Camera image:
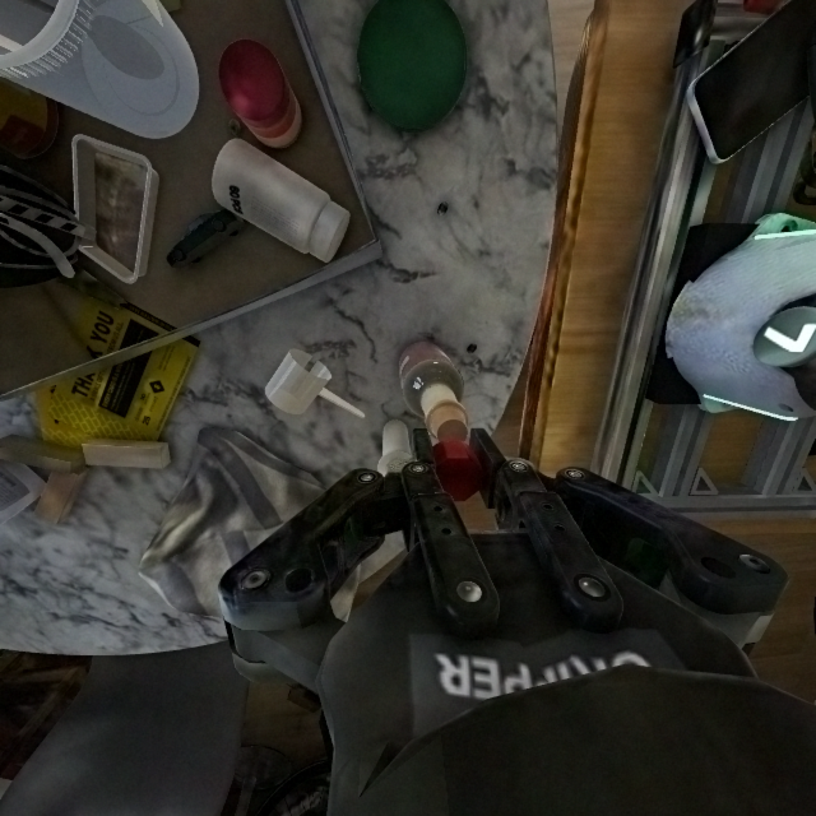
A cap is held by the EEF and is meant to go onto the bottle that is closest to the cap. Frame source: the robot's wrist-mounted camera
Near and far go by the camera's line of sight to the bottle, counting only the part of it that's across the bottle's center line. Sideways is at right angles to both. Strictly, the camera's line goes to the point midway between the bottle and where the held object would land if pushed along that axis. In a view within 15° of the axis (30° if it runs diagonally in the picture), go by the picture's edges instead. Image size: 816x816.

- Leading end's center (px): [450, 461]
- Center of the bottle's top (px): [452, 433]
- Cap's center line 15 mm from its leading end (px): [456, 481]
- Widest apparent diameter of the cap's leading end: 50 px
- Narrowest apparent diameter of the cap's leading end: 42 px
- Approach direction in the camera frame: [-0.06, -0.34, 0.94]
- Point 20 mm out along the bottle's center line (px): [459, 449]
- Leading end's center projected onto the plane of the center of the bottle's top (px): [439, 431]
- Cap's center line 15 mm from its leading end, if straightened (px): [456, 478]
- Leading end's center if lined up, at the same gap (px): [465, 463]
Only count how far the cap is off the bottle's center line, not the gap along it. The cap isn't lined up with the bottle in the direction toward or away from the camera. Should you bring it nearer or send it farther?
Farther
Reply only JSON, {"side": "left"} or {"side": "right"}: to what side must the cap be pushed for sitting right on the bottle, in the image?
{"side": "right"}
